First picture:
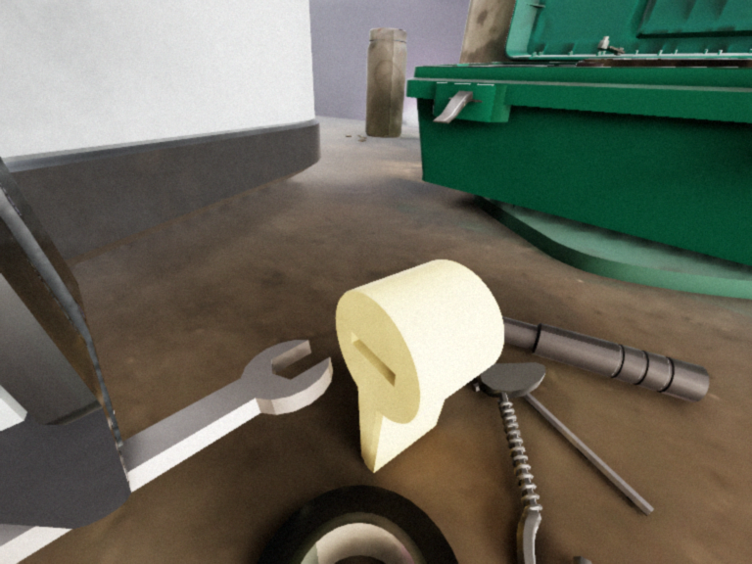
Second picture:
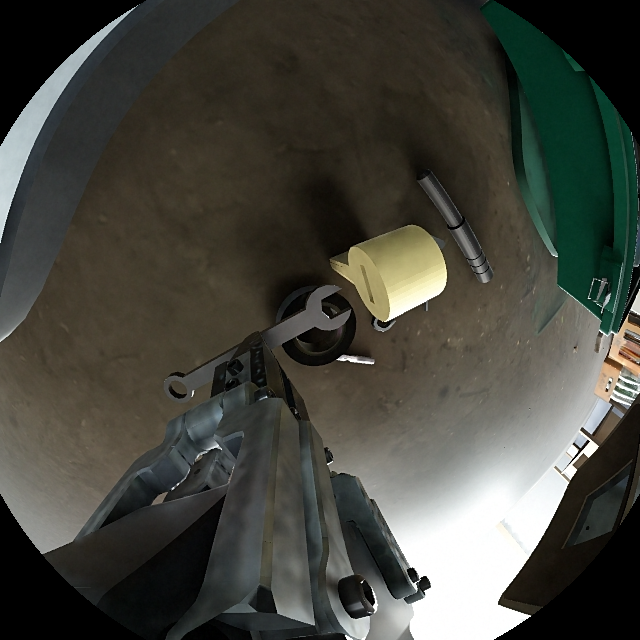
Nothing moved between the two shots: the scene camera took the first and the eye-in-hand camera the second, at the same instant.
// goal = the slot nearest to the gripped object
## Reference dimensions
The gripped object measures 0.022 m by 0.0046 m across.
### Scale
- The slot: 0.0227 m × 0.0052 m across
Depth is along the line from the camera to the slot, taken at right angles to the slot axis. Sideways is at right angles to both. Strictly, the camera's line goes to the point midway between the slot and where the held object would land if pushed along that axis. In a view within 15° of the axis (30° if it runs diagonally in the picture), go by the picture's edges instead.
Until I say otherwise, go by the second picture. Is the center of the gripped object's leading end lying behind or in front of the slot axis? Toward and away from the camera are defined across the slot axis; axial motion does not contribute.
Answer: in front

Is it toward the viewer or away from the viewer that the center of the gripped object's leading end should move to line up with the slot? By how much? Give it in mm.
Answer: away, 8.5 mm

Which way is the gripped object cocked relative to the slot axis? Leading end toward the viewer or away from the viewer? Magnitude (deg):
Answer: toward, 4 degrees

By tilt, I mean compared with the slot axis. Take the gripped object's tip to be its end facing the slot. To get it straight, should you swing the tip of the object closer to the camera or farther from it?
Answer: farther

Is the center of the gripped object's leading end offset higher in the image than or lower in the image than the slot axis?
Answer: lower

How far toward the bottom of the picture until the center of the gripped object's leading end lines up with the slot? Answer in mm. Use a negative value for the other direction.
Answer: -1.6

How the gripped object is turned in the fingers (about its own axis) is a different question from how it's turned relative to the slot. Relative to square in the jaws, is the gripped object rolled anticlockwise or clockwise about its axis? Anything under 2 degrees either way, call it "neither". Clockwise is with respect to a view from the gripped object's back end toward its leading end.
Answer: anticlockwise

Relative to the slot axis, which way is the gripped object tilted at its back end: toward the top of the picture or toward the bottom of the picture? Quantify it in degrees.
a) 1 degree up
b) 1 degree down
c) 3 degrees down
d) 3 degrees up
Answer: c

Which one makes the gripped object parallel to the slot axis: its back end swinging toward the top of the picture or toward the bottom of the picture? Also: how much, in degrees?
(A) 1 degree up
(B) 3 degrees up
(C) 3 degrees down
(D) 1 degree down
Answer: B

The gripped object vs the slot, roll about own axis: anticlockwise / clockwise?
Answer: anticlockwise
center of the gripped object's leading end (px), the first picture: (320, 354)
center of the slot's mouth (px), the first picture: (371, 357)
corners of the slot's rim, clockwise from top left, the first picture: (351, 330), (395, 374), (394, 387), (351, 342)
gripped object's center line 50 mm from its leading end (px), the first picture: (86, 489)
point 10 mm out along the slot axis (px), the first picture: (343, 371)
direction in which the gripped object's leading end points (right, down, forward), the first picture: [0.75, -0.36, 0.56]
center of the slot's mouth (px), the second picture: (367, 284)
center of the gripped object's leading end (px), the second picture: (345, 298)
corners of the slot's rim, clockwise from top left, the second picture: (359, 264), (364, 266), (374, 304), (370, 301)
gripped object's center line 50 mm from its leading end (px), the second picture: (254, 346)
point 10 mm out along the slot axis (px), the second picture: (351, 292)
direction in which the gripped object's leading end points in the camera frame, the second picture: [0.88, -0.47, 0.03]
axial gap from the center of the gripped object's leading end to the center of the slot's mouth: 16.1 mm
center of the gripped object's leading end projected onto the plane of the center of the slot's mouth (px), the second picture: (373, 285)
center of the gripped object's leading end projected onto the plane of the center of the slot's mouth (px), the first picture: (368, 332)

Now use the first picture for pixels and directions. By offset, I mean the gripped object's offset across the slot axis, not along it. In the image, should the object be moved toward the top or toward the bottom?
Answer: Bottom

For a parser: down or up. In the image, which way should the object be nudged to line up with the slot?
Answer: down
